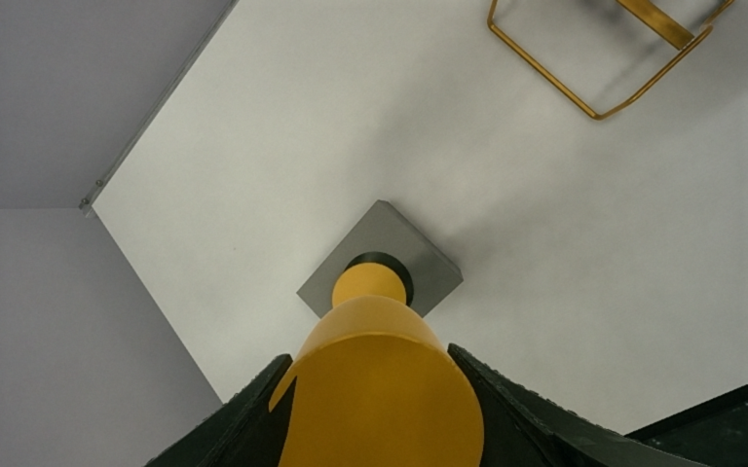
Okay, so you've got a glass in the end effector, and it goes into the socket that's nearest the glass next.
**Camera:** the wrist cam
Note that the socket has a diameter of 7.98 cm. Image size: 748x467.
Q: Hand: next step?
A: Tilt the glass's back end 16.5 degrees to the left, pivoting on its leading end. Move the glass 0.35 cm to the right and 0.70 cm toward the top of the picture. Then push it straight in.
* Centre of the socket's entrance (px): [376, 288]
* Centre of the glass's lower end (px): [369, 299]
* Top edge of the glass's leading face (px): [369, 262]
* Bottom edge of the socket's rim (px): [376, 324]
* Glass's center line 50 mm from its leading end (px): [370, 318]
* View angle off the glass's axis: 17.8 degrees
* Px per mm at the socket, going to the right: 0.9
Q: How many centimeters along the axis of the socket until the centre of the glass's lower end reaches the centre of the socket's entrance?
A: Unclear at this size: roughly 1.00 to 3.80 cm. A closer look would help.
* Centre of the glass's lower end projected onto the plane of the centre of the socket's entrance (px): [372, 294]
